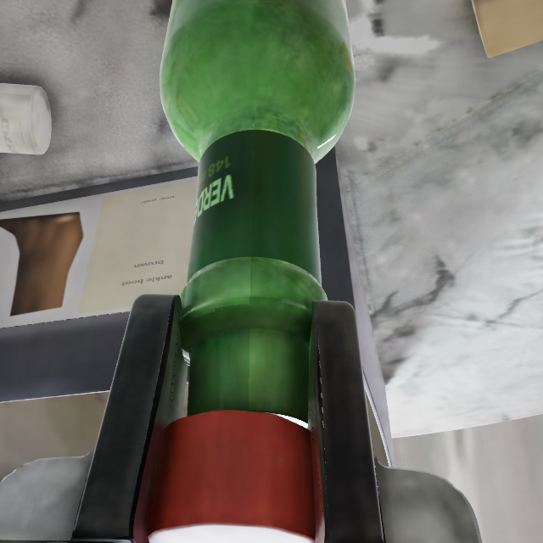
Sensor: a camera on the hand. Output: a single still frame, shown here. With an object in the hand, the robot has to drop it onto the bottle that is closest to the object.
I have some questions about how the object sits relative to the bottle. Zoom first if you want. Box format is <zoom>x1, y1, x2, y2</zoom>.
<zoom>40, 253, 330, 543</zoom>
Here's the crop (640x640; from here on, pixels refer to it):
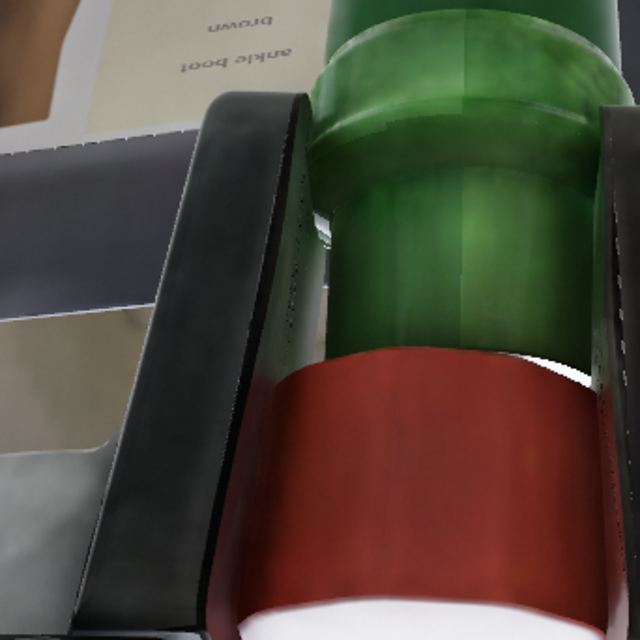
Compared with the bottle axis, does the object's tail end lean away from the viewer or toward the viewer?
Toward
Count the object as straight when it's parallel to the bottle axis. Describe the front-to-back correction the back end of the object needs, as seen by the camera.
Leaning away from the camera
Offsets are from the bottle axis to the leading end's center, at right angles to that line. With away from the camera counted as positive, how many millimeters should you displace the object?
3.0 mm
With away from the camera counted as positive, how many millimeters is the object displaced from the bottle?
-3.0 mm
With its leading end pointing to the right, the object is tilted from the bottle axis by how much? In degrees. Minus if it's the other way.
1
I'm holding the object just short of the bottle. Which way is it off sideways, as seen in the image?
Left.
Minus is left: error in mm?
-2.0 mm
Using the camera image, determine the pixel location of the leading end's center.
(436, 422)
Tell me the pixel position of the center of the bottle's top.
(466, 401)
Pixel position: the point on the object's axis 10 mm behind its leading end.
(428, 577)
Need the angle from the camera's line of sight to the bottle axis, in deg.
72 degrees
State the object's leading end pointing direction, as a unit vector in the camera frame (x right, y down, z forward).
[0.01, -0.76, 0.65]
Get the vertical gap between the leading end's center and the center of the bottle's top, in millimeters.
2.4 mm
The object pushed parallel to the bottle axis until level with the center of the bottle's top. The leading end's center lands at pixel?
(438, 386)
